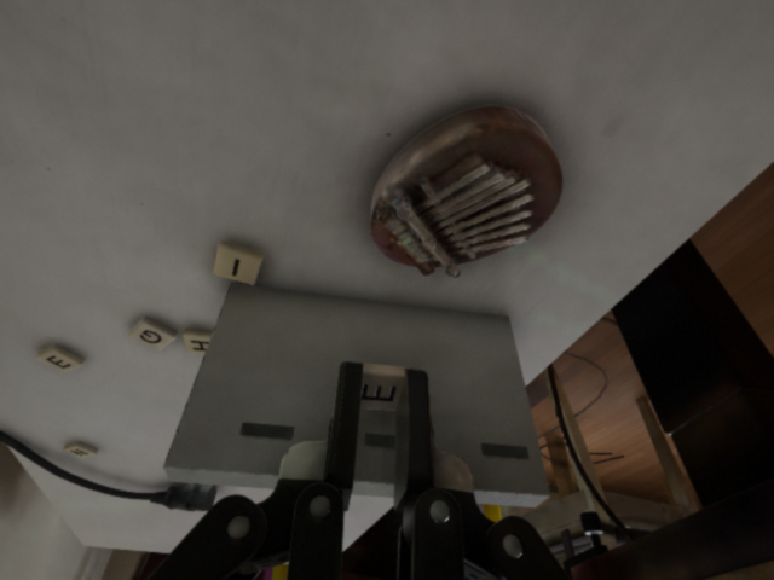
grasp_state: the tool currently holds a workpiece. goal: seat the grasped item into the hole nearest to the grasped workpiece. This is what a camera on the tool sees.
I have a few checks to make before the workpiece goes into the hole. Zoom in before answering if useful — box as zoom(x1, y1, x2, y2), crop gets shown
zoom(270, 330, 460, 520)
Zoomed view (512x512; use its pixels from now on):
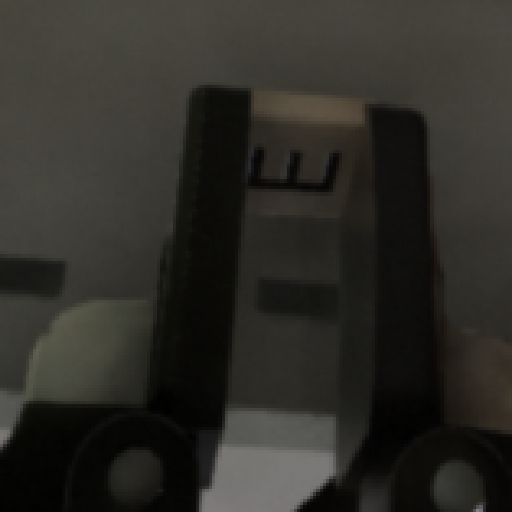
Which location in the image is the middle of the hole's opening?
[323, 301]
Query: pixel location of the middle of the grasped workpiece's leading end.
[280, 202]
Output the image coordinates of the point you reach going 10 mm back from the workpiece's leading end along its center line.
[291, 155]
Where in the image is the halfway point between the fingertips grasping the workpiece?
[294, 138]
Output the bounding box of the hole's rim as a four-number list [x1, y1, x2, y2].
[255, 278, 390, 324]
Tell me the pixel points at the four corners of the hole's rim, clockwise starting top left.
[257, 278], [389, 289], [390, 324], [255, 313]
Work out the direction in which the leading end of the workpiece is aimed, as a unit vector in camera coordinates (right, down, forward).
[-0.15, 0.77, 0.62]
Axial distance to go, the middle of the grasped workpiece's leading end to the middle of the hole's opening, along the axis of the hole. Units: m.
0.024 m
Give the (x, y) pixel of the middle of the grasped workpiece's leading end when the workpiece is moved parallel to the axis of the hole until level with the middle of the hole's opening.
[258, 282]
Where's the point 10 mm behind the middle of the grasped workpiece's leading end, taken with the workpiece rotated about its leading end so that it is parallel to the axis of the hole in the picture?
[291, 164]
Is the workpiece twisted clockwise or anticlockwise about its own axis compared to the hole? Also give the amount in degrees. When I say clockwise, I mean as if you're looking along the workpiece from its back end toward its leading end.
2° anticlockwise
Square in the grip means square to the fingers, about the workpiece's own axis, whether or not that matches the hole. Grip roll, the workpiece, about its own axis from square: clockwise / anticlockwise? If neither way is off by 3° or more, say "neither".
neither
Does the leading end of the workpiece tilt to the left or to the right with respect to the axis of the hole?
right
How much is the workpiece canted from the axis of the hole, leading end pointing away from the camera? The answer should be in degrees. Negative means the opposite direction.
-7
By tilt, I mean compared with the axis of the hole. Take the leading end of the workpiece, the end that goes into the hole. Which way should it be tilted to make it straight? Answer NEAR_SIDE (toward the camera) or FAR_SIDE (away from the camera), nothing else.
FAR_SIDE
